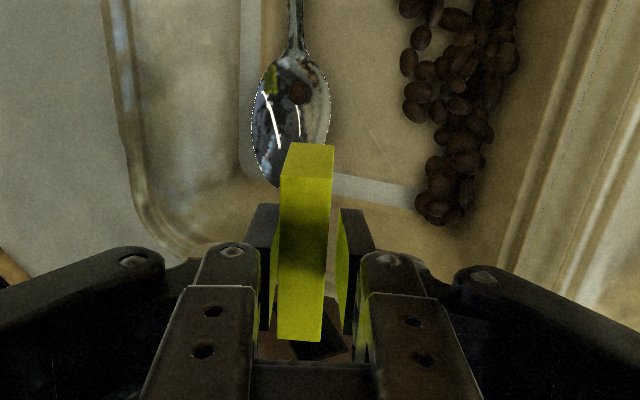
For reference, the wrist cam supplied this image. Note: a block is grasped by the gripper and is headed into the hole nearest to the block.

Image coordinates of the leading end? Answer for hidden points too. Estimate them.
[301, 312]

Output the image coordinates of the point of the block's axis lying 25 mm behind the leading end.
[304, 253]

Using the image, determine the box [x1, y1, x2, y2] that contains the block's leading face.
[276, 286, 323, 343]

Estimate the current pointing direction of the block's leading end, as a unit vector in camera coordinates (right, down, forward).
[-0.06, 0.90, 0.44]

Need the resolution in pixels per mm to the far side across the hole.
1.8

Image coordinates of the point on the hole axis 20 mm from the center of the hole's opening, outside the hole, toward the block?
[309, 286]

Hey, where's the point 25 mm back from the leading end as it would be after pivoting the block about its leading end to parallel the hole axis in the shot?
[304, 253]

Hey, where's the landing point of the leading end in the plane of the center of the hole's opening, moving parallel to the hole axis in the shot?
[300, 353]

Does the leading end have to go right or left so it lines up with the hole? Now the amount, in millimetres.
2.5 mm right

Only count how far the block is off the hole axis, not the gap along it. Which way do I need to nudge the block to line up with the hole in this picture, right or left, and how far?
Right, 2.5 mm

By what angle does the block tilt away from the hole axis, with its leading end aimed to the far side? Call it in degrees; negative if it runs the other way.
-1

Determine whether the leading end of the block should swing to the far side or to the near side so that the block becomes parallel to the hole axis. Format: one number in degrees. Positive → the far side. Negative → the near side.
+1

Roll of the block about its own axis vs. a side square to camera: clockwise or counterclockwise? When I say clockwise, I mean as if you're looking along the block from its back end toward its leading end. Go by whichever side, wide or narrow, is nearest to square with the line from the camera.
Clockwise

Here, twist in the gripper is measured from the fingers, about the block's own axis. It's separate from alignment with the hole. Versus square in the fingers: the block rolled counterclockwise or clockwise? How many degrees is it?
3° clockwise

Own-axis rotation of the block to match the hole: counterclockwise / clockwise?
Counterclockwise

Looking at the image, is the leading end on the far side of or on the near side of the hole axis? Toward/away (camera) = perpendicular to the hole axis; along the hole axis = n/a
Near side

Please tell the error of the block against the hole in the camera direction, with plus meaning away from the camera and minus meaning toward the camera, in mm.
-14.6 mm
